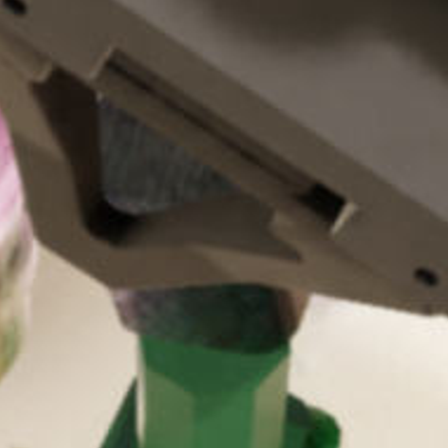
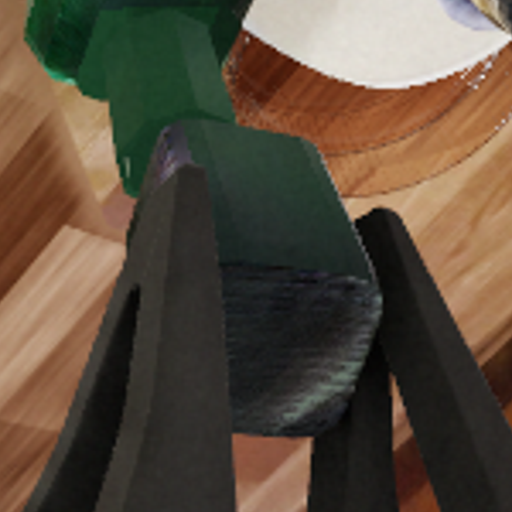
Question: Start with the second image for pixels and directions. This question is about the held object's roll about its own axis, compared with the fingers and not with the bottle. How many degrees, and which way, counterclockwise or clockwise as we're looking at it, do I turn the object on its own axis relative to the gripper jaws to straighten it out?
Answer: 5 degrees clockwise

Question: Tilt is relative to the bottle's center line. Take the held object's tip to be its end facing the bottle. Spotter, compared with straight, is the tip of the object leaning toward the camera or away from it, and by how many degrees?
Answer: Away from the camera, 13°

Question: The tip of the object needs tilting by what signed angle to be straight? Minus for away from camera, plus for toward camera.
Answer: +13°

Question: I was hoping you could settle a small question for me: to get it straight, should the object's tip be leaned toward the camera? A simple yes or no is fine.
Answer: Yes

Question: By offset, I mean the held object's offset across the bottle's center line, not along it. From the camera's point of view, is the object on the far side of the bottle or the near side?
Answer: The far side

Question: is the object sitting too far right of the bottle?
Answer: yes

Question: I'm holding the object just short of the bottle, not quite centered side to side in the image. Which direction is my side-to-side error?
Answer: Rightward.

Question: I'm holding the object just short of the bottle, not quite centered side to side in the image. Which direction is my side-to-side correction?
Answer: Leftward.
